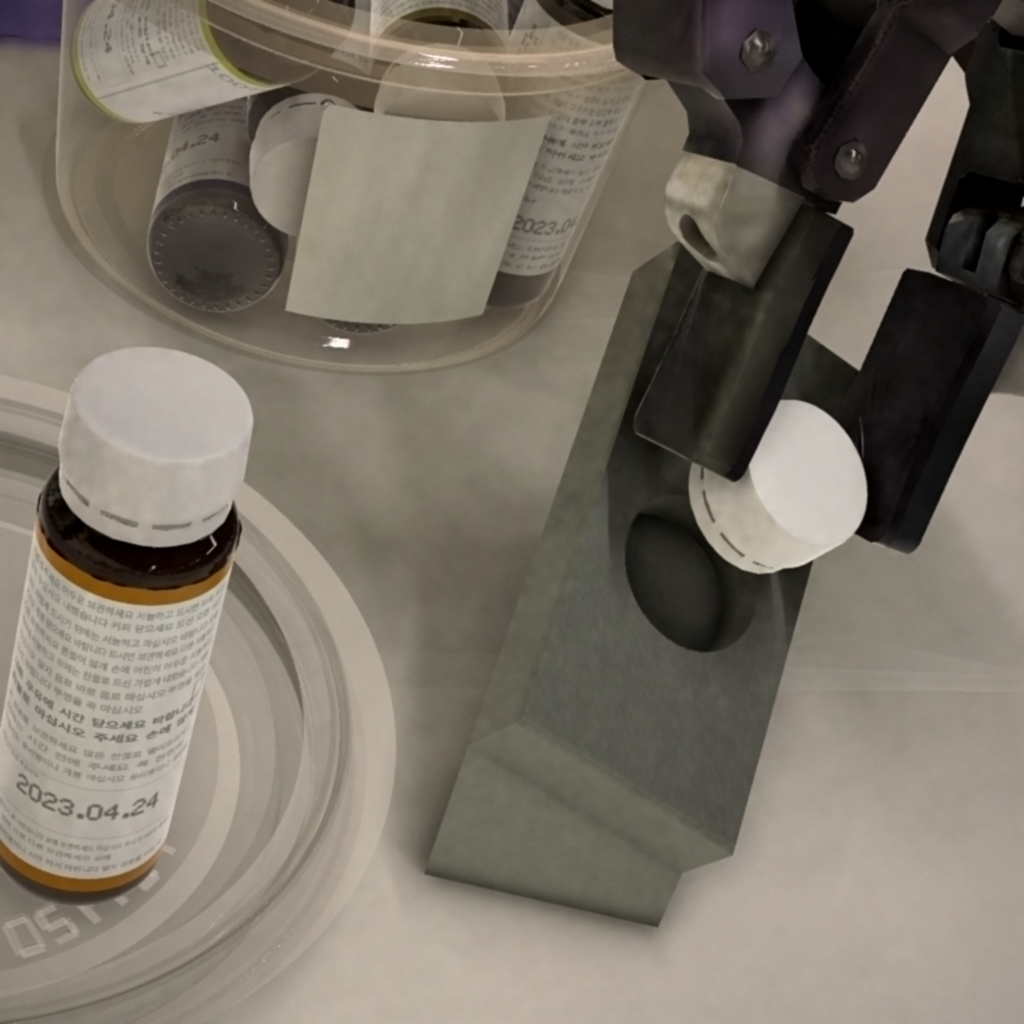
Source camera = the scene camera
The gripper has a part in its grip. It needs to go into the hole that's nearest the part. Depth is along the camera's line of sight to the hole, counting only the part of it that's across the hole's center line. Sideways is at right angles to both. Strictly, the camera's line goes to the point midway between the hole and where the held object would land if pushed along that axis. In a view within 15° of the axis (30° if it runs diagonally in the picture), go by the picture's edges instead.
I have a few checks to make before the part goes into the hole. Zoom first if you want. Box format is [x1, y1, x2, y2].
[490, 300, 910, 720]
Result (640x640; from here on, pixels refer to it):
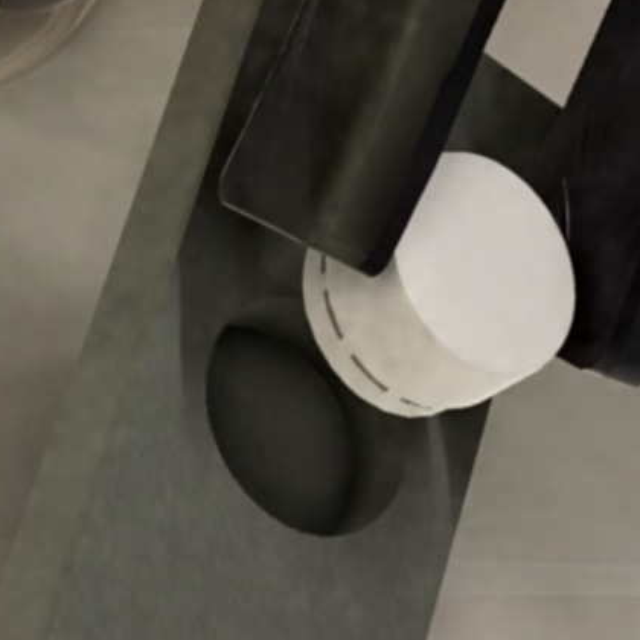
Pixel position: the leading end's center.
(391, 309)
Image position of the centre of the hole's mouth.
(307, 415)
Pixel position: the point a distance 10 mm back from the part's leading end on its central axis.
(461, 274)
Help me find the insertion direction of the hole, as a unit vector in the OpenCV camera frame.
[-0.55, 0.32, 0.77]
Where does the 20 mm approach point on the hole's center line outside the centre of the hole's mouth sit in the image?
(443, 347)
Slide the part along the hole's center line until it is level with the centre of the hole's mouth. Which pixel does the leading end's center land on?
(321, 346)
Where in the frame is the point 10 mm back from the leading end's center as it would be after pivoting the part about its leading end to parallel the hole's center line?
(460, 273)
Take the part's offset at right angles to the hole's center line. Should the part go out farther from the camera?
No
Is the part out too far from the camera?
Yes
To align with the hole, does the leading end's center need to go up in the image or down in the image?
Down
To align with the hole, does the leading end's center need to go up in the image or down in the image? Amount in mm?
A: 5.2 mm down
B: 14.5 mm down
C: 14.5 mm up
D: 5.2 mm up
A
